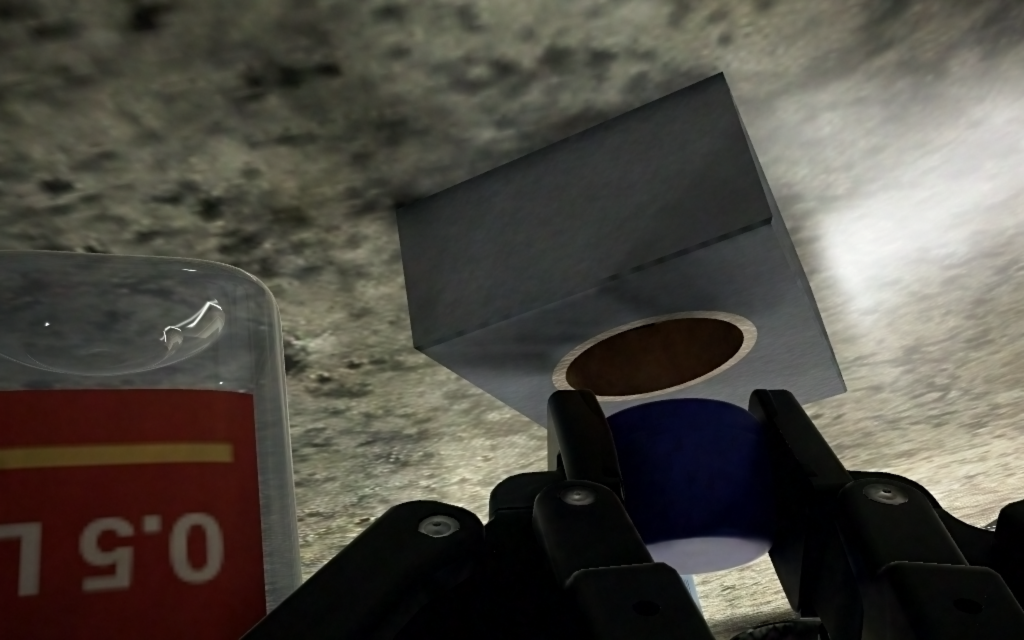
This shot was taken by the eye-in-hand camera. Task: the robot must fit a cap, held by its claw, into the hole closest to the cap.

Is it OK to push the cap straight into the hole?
No. Swing the cap's rear end 8 degrees right and 4 degrees farther from the camera, pivoting on its leading end. Then slide it straight in.
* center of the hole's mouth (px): [654, 360]
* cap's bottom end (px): [671, 428]
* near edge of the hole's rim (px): [645, 324]
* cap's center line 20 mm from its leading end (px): [684, 541]
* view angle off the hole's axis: 68 degrees
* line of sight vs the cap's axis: 69 degrees
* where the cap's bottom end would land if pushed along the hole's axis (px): [654, 360]
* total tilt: 8 degrees
